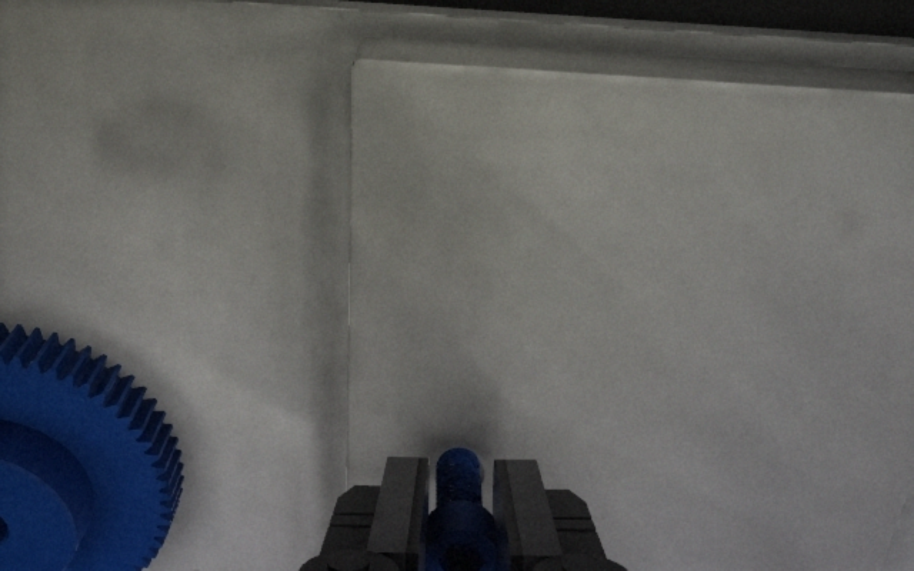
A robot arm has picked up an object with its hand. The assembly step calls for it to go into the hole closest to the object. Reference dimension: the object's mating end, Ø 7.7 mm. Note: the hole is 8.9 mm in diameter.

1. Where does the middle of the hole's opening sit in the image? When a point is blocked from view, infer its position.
(459, 475)
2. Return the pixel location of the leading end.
(457, 465)
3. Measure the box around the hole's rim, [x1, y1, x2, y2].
[434, 455, 483, 494]
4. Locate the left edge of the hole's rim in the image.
(434, 475)
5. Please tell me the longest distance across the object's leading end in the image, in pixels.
44 px
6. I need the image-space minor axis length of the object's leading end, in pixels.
37 px
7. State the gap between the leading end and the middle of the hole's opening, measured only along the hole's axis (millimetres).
1.1 mm
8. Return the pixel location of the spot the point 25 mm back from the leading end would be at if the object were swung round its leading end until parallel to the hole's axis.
(459, 567)
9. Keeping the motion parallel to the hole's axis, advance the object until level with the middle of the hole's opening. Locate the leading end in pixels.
(457, 461)
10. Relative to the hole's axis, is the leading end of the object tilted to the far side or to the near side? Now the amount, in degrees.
Far side, 5°
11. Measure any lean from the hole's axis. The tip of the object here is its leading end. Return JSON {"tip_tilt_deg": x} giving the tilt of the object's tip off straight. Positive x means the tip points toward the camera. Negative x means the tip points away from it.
{"tip_tilt_deg": -5}
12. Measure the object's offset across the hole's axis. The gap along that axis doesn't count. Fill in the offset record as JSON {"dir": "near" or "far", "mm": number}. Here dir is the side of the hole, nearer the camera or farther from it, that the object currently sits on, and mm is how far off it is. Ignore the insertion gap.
{"dir": "near", "mm": 3.2}
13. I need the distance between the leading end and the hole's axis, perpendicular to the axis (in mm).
3.2 mm
